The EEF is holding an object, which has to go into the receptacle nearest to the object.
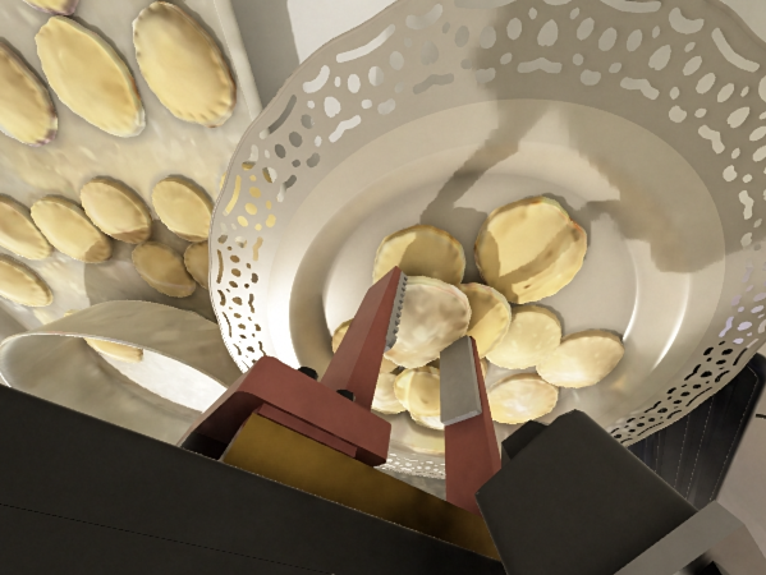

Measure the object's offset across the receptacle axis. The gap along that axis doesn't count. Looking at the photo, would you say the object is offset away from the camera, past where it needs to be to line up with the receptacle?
No
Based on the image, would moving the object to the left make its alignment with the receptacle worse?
Yes
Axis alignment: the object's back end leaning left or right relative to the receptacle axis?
right
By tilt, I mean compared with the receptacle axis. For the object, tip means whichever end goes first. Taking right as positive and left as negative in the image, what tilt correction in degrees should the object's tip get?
5°
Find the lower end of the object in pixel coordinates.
(416, 325)
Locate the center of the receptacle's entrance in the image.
(472, 357)
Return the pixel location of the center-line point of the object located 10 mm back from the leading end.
(417, 337)
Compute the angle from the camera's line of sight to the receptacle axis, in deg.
46
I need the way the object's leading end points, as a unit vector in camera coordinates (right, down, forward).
[-0.03, -0.53, 0.85]
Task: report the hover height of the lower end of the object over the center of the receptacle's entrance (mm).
6
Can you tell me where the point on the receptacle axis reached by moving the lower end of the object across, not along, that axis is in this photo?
(474, 365)
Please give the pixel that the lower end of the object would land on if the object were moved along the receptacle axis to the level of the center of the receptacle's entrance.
(416, 318)
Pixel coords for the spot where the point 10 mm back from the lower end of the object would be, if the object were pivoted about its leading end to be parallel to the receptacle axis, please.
(415, 338)
